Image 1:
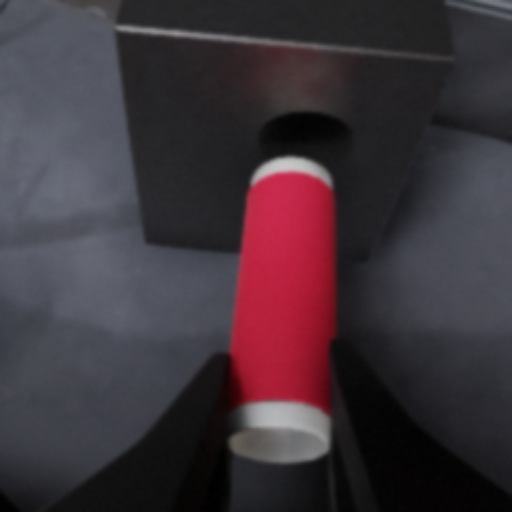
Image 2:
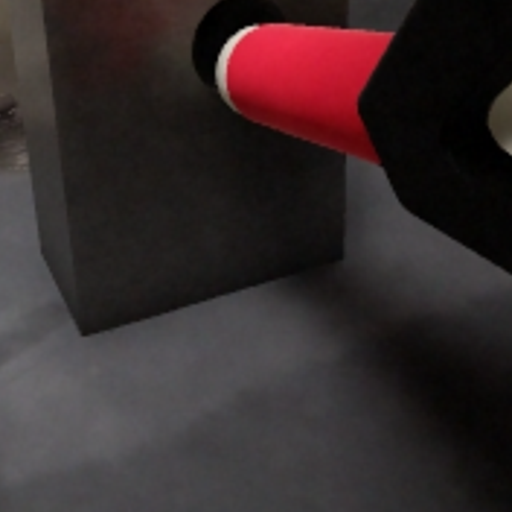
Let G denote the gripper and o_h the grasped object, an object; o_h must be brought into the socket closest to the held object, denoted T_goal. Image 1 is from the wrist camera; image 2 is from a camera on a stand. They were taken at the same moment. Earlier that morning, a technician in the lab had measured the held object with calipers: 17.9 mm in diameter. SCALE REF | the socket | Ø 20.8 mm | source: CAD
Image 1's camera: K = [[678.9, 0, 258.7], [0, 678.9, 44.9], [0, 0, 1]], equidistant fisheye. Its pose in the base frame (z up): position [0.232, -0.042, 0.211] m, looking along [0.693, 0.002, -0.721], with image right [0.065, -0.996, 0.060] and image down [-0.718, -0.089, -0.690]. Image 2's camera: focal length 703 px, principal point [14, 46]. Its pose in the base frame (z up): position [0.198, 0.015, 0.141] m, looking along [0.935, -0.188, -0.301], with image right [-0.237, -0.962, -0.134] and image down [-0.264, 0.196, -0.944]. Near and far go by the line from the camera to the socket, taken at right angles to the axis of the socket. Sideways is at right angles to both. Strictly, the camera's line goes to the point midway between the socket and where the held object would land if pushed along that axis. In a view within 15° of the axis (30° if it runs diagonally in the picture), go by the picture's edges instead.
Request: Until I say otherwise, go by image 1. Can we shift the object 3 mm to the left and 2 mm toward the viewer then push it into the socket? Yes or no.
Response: No. That move goes the wrong way. Tilt the object's back end 11° away from the viewer, pivoting on its leading end. Move the object 3 mm to the right and 2 mm toward the viewer. Then push it straight in.
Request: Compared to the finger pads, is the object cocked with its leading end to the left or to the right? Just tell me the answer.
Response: right
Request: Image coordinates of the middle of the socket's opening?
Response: [306, 141]
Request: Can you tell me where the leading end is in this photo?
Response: [292, 184]
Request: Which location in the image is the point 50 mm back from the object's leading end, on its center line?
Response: [280, 405]
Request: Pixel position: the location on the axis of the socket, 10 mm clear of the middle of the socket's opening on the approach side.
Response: [305, 180]
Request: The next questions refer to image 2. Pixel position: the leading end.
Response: [257, 71]
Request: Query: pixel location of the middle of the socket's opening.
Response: [240, 44]
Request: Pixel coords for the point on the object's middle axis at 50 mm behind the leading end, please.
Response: [487, 119]
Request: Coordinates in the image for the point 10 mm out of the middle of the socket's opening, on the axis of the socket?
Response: [269, 58]
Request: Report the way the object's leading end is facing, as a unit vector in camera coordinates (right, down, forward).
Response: [-0.19, -0.08, 0.98]
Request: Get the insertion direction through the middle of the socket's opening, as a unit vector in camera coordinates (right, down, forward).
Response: [-0.24, -0.26, 0.94]
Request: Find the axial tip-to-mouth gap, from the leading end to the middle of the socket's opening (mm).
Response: 10 mm
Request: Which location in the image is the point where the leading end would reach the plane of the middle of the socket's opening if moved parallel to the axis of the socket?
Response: [229, 56]
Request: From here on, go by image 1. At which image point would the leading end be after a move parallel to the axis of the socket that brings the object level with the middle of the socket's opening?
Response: [293, 145]
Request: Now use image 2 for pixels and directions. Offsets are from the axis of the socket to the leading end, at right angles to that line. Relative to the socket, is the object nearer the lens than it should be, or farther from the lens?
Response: Nearer
